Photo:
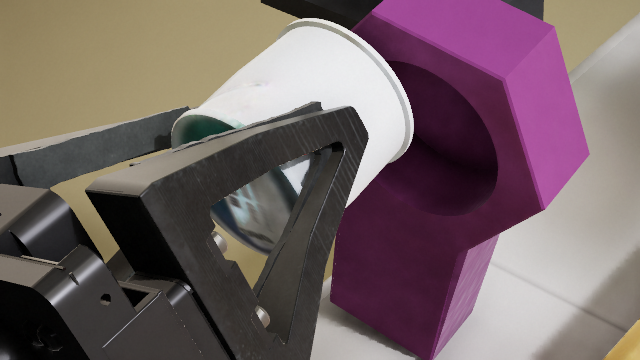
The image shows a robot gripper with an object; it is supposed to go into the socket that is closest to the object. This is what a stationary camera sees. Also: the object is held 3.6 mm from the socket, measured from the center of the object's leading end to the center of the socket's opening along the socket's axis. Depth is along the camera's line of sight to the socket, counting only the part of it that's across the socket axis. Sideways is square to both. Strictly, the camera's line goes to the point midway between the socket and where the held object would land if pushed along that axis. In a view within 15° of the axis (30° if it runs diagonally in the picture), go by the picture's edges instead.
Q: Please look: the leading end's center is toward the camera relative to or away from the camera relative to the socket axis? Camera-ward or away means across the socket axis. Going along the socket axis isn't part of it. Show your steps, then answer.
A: Leading end at [344, 91], socket at [416, 140]
Gap along the axis ≈ 3.6 mm
Pushed straight in, it lands at [351, 84]
Its miss has a component of 8.3 px away from the camera
Scale that way ≈ 2.29 px/mm
Offset = 8.3 / 2.29 = 3.6 mm
=> away
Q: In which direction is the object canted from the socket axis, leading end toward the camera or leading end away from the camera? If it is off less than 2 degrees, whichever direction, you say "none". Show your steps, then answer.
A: If it were straight, the object would be seen about 50° from end-on
It's seen about 56° from end-on
Its tail end leans 56 - 50 = 6° away from the camera, so its leading end points toward the camera
=> toward
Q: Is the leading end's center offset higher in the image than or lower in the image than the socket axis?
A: higher
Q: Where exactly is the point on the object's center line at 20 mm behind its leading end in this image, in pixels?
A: [299, 132]
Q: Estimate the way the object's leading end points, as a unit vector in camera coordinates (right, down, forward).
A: [0.62, -0.60, 0.51]
